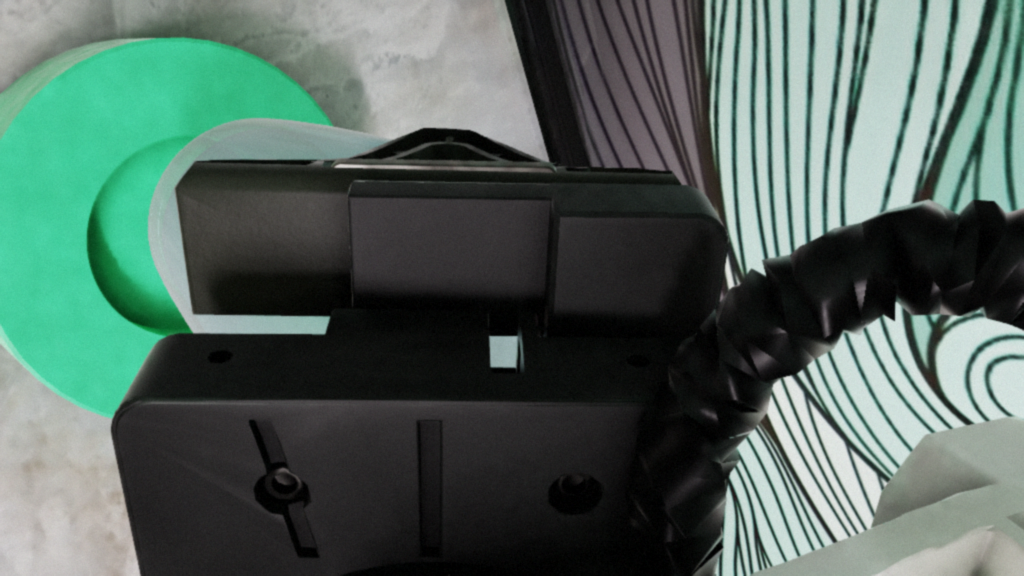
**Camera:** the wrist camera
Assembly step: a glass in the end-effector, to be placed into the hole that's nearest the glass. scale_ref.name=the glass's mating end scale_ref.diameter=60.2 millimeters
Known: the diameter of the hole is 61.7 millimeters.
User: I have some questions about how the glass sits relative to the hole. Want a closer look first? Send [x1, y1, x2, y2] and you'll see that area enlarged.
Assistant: [0, 0, 540, 540]
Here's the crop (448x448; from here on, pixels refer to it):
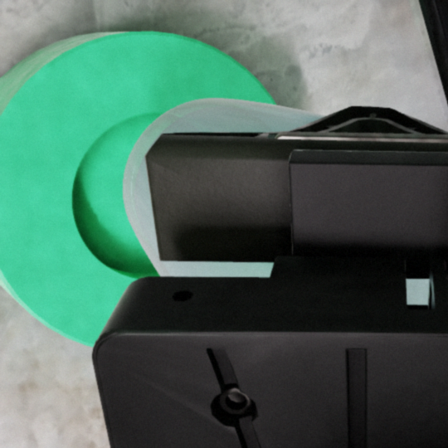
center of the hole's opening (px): [160, 197]
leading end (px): [204, 180]
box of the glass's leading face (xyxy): [120, 97, 277, 257]
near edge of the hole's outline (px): [76, 170]
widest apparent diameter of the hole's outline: 170 px
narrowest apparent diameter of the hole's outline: 163 px
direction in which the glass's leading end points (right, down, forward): [-0.65, -0.35, 0.67]
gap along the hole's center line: 30.4 mm
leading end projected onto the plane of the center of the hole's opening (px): [168, 168]
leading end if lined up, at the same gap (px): [196, 211]

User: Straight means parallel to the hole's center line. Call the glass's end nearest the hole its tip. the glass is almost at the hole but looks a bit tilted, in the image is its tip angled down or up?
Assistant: its tip is angled up.

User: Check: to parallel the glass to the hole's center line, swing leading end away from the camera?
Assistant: yes
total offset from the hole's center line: 10.8 mm
